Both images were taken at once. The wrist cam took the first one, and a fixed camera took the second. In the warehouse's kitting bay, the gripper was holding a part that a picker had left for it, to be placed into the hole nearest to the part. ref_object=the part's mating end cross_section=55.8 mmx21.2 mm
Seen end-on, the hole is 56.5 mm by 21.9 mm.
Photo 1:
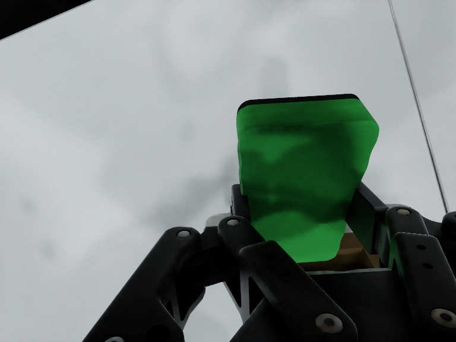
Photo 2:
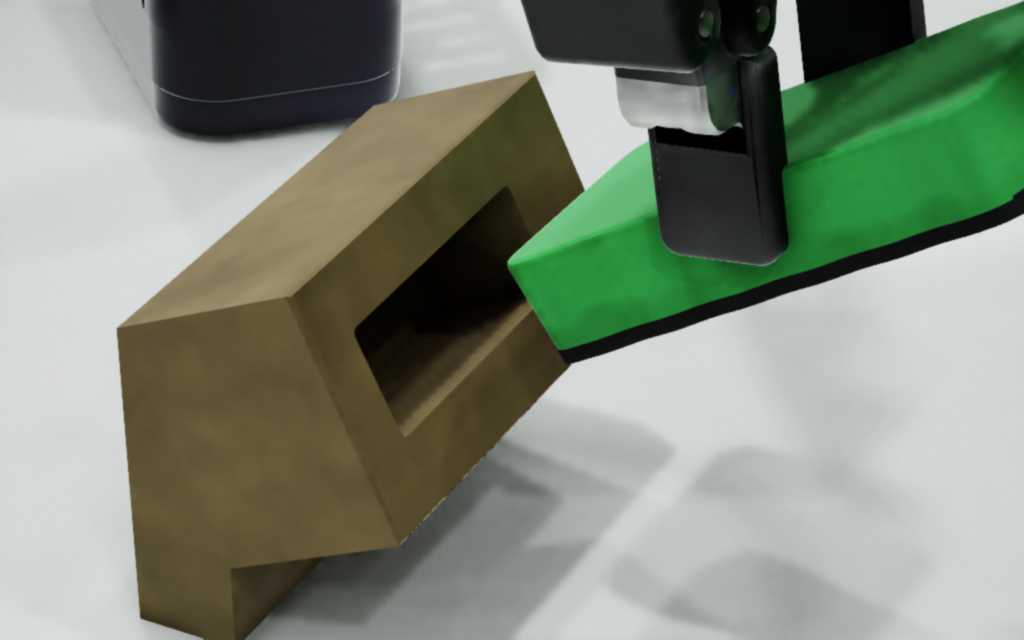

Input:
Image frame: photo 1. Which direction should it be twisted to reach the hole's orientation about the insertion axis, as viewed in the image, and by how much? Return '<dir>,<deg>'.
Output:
counterclockwise,2
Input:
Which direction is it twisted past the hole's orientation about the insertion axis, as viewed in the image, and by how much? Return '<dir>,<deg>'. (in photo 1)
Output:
clockwise,2
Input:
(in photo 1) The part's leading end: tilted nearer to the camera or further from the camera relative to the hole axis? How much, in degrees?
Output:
7 deg further
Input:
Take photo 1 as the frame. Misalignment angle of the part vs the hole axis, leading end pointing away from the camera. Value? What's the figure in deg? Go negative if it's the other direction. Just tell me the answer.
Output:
7
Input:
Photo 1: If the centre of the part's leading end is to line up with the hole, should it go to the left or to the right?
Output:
Right
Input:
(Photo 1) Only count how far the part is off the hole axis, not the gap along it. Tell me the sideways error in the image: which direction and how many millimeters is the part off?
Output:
Left, 25.6 mm
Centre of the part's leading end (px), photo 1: (286, 248)
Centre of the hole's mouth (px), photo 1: (327, 264)
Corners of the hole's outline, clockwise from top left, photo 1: (279, 255), (363, 247), (378, 275), (286, 284)
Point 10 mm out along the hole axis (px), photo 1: (328, 254)
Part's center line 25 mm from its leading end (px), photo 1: (289, 224)
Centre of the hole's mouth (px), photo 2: (456, 308)
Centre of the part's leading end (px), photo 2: (593, 255)
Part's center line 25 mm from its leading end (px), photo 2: (699, 218)
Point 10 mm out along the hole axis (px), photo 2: (501, 300)
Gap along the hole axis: 13.3 mm
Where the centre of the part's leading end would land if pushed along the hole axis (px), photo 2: (533, 266)
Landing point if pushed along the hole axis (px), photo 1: (285, 262)
